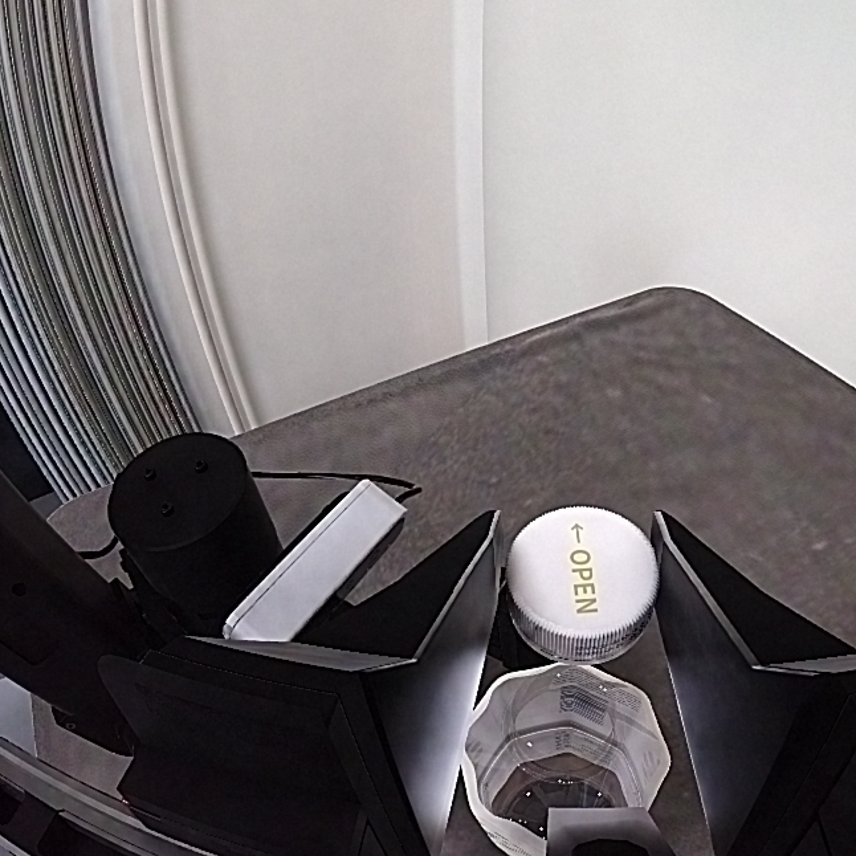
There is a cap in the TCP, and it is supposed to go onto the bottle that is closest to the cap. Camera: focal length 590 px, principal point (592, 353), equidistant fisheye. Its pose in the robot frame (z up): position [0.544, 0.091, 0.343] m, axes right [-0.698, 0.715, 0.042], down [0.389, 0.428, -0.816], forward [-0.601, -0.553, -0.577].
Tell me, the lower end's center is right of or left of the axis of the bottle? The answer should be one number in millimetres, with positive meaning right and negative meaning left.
+2.6

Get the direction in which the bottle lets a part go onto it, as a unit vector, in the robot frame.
[0.00, 0.00, -1.00]

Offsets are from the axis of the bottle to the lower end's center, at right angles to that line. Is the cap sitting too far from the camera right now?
Yes

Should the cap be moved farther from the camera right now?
No

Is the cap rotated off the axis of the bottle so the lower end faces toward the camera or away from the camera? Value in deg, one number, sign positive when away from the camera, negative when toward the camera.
+4.4

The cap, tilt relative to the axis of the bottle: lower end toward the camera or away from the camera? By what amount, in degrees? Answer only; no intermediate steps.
away, 4.4 degrees

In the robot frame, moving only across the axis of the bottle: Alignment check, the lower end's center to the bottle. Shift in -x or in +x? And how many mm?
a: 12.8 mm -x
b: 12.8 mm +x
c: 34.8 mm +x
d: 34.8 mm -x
b

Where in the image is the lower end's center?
(580, 601)

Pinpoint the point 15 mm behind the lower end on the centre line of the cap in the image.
(583, 566)

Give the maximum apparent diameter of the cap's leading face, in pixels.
142 px

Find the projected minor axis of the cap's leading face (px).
123 px

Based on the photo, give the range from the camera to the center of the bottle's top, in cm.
14.6 cm

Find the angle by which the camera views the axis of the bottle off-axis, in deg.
20.2 degrees

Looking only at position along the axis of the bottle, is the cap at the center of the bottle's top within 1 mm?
no

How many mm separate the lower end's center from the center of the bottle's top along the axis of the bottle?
26.7 mm

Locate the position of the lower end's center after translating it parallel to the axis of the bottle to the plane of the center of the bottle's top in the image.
(577, 654)
